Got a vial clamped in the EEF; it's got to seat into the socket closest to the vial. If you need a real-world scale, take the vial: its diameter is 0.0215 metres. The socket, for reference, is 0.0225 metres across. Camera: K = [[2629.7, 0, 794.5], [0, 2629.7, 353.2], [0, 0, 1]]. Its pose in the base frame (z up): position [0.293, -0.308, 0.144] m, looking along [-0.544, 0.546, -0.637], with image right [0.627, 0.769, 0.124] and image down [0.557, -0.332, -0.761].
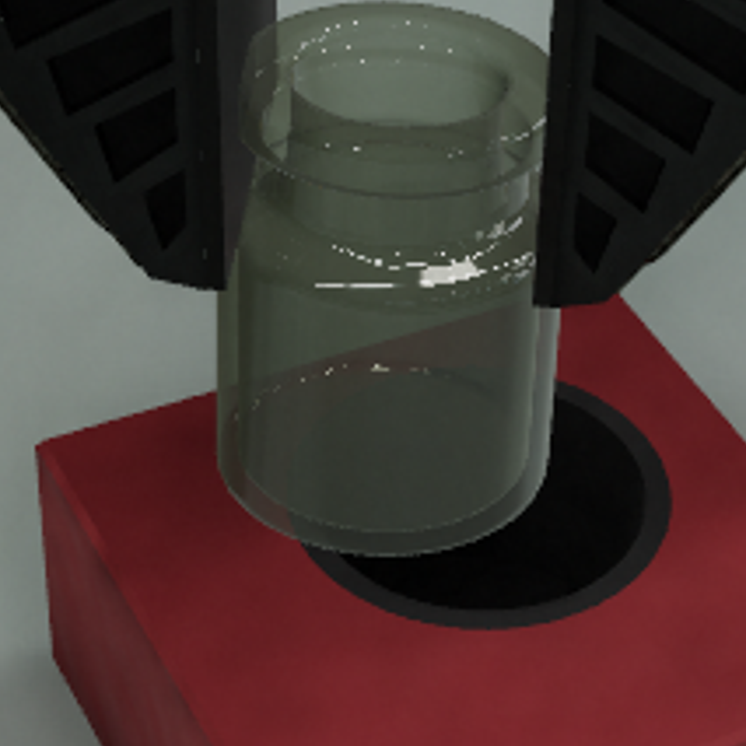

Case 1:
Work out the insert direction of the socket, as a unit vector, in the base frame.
[0.00, 0.00, -1.00]
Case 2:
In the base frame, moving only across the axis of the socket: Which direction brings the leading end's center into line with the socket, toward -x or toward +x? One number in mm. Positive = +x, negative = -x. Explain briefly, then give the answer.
Move to the right ≈ 6.5 mm, along [0.57, 0.82, 0.00]
Move away from the viewer ≈ 1.6 mm, along [-0.82, 0.57, 0.00]
x: 6.5 × 0.57 + 1.6 × -0.82 = 2.4 mm
Answer: +2.4
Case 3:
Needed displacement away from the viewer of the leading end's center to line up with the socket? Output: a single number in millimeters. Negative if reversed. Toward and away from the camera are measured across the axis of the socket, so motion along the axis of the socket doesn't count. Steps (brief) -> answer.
Leading end at [383, 459], socket at [480, 490]
Gap along the axis ≈ 4.0 mm
Pushed straight in, it lands at [381, 503]
Its miss has a component of 16.7 px toward the viewer
Scale that way ≈ 10.25 px/mm
Offset = 16.7 / 10.25 = 1.6 mm
Answer: +1.6
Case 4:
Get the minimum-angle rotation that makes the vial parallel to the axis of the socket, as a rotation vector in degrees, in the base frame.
[4, 5, 0]
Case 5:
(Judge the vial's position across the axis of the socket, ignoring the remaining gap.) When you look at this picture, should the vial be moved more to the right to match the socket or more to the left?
right
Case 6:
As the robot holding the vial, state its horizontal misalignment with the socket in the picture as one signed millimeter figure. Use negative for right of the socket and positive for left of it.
+6.5 mm
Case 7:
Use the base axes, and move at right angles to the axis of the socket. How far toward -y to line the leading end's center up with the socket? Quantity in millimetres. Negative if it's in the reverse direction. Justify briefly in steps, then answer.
Move to the right ≈ 6.5 mm, along [0.57, 0.82, 0.00]
Move away from the viewer ≈ 1.6 mm, along [-0.82, 0.57, 0.00]
y: 6.5 × 0.82 + 1.6 × 0.57 = 6.2 mm
Answer: -6.2
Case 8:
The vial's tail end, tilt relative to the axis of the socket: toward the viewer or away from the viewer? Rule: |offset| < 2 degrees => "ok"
away
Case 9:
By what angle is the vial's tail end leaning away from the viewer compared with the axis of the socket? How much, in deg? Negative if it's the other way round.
+7
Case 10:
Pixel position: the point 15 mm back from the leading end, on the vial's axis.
[391, 266]
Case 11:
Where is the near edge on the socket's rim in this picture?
[477, 610]
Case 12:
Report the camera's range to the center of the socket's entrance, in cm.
17.9 cm
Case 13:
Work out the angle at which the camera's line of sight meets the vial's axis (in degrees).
54
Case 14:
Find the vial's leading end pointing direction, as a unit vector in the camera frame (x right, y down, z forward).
[-0.12, 0.83, 0.54]
